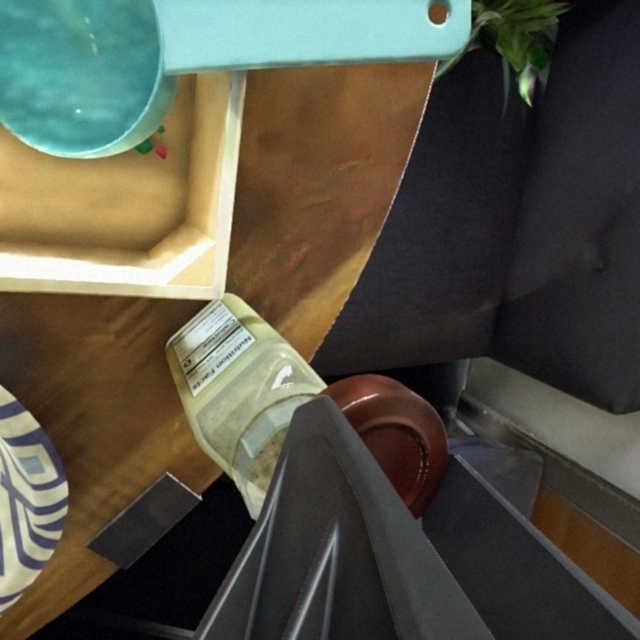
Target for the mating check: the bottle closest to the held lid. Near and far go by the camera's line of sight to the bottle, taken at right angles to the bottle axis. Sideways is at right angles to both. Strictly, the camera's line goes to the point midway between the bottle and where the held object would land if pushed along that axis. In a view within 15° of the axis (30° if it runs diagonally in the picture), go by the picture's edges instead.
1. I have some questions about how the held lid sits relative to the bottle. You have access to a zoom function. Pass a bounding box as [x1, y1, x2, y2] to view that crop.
[210, 300, 510, 600]
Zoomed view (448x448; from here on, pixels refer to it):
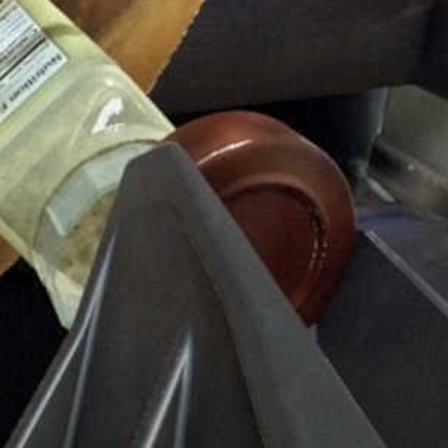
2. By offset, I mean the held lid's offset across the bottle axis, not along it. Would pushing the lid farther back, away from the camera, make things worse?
No
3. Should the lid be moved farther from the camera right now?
Yes
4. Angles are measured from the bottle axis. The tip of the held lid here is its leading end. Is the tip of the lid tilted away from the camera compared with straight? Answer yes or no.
yes
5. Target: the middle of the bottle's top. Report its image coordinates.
[147, 257]
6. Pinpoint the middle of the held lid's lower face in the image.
[217, 226]
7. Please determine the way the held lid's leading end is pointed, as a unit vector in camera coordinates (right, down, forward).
[-0.39, -0.24, 0.89]
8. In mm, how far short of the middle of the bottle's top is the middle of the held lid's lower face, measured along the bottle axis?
6.6 mm
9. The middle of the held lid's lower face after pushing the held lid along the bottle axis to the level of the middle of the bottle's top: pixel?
[200, 207]
